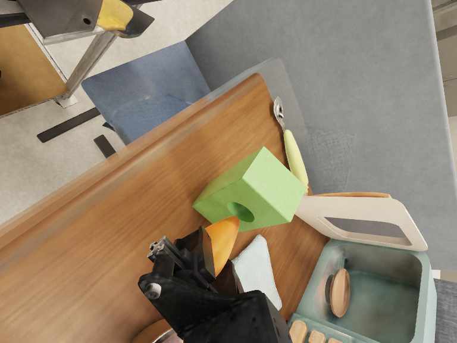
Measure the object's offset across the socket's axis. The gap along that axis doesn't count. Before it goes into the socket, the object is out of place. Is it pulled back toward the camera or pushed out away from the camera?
Pushed out

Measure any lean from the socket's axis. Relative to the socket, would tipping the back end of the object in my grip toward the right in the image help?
Yes
